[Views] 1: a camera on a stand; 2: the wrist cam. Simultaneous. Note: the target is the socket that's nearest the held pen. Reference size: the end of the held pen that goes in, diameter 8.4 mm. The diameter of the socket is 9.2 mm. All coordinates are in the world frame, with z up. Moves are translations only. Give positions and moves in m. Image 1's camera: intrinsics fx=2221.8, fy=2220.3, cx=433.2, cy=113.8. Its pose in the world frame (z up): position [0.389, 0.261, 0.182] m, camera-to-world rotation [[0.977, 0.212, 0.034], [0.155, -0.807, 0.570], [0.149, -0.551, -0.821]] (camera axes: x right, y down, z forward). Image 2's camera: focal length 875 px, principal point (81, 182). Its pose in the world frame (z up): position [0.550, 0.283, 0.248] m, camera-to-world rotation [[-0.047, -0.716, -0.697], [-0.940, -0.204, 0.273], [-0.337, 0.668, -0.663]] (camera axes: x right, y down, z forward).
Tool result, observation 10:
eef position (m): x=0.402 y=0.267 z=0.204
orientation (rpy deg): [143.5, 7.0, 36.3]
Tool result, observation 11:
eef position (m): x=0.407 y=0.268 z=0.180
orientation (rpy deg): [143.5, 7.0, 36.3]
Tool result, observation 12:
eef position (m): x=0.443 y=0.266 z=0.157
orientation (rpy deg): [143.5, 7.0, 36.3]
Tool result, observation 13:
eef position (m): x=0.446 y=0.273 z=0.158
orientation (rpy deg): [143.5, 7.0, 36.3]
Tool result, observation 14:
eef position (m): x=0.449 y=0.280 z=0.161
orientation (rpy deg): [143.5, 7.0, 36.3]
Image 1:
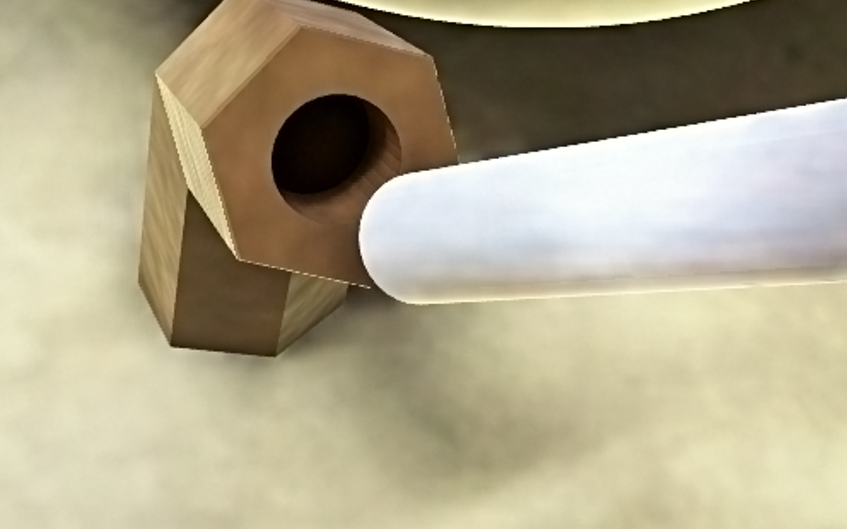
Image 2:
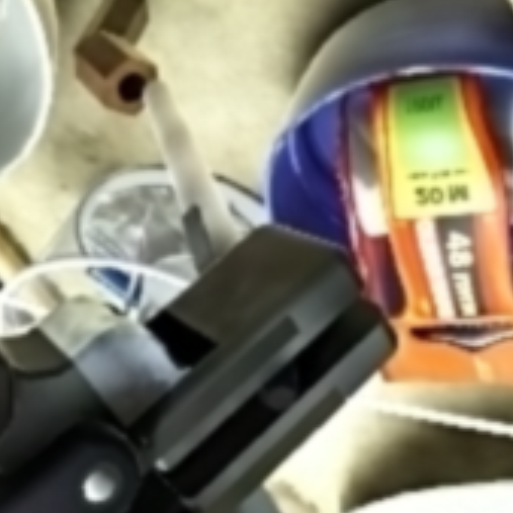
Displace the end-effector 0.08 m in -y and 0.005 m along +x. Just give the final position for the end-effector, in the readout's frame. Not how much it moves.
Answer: x=0.454 y=0.200 z=0.161

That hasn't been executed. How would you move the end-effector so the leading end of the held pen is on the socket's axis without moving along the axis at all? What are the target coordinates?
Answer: x=0.446 y=0.281 z=0.163

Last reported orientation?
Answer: [143.5, 7.0, 36.3]

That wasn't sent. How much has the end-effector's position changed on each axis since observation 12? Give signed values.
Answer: x=0.006 y=0.014 z=0.004
